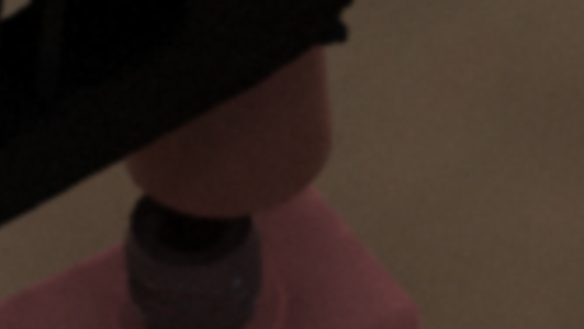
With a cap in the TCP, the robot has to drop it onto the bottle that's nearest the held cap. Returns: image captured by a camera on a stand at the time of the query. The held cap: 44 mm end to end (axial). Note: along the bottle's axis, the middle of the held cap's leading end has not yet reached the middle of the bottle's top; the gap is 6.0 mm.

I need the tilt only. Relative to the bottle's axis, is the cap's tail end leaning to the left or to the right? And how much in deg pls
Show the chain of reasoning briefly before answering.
Bottom at (226, 137)
10 mm back along its center line: (218, 51)
If it were straight, that would be at (220, 50)
The difference has a component of 2.5 px to the left
At about 12.7 px/mm, that's 2.5 / 12.7 = 0.2 mm
Its tail end leans asin(0.2 / 10) = 1° that way, so its bottom points to the right
So: 1 deg left

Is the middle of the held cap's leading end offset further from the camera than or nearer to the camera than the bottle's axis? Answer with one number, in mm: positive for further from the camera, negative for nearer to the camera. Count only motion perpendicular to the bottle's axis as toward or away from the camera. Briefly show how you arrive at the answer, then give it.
Bottom at (226, 137), bottle at (190, 221)
Gap along the axis ≈ 6.0 mm
Pushed straight on, it lands at (229, 186)
Its miss has a component of 31.4 px further from the camera
Scale that way ≈ 9.12 px/mm
Offset = 31.4 / 9.12 = 3.4 mm
So: +3.4

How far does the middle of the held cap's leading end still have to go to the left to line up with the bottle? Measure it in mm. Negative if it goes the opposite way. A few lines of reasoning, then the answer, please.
Bottom at (226, 137), bottle at (190, 221)
Gap along the axis ≈ 6.0 mm
Pushed straight on, it lands at (229, 186)
Its miss has a component of 41.2 px to the right
Scale that way ≈ 12.23 px/mm
Offset = 41.2 / 12.23 = 3.4 mm
So: +3.4
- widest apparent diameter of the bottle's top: 126 px
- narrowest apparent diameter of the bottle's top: 94 px
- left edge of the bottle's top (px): (127, 225)
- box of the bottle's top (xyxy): [128, 174, 253, 268]
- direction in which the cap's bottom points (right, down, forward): [0.05, 0.68, 0.73]
